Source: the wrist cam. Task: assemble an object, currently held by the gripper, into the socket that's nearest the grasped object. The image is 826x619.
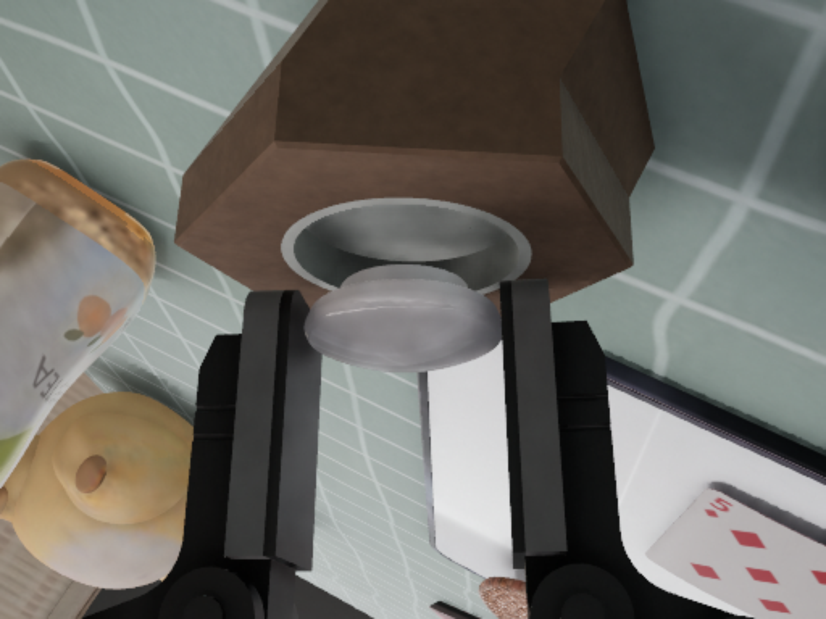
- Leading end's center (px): [404, 290]
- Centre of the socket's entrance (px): [406, 257]
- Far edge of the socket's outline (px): [404, 299]
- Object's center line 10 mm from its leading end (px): [404, 353]
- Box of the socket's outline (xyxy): [293, 204, 518, 299]
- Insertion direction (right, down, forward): [0.03, -0.93, 0.36]
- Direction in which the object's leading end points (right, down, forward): [0.00, -0.93, 0.37]
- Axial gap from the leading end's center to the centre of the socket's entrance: 5 mm
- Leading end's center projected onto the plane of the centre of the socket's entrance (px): [405, 262]
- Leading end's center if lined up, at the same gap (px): [405, 285]
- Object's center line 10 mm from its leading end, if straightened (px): [402, 353]
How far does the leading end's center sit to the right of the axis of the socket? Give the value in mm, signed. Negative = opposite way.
0
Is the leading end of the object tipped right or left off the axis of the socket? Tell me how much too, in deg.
2° left
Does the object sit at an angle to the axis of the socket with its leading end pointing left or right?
Left
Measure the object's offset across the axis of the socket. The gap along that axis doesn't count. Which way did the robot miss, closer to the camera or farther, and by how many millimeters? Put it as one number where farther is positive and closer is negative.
+2 mm
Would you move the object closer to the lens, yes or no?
Yes
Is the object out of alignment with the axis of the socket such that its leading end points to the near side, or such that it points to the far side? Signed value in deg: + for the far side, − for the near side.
0
